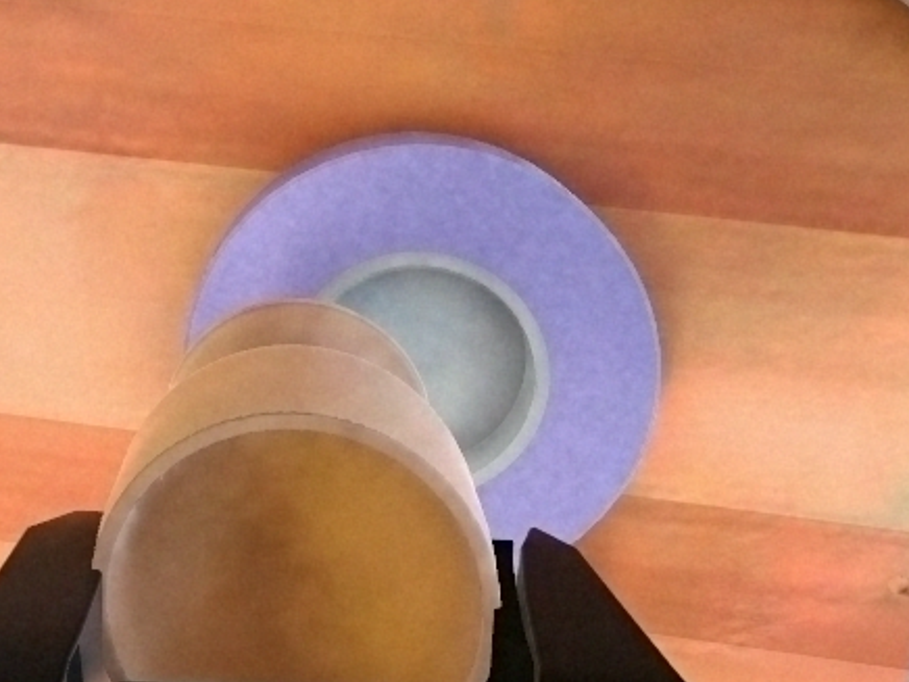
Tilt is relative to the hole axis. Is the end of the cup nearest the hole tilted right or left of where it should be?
left

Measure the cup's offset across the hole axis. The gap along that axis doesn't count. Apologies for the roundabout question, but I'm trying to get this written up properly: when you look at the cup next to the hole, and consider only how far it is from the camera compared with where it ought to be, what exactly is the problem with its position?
It's too close to the camera

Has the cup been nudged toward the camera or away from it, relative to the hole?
Toward it

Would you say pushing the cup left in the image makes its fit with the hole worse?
Yes

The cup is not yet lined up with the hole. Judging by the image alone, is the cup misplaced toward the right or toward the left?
Toward the left
